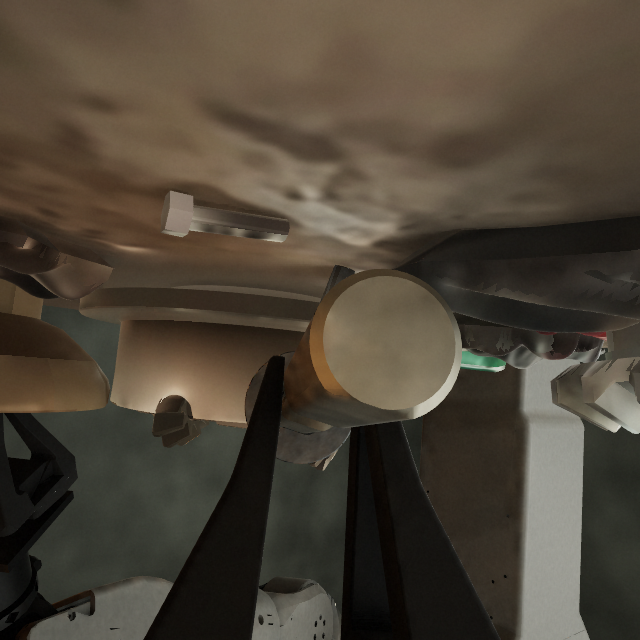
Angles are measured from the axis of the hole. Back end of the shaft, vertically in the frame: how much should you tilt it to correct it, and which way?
7°, down

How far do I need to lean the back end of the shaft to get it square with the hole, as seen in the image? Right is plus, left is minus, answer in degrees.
-10°

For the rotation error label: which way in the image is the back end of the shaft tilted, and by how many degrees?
Right, 10°
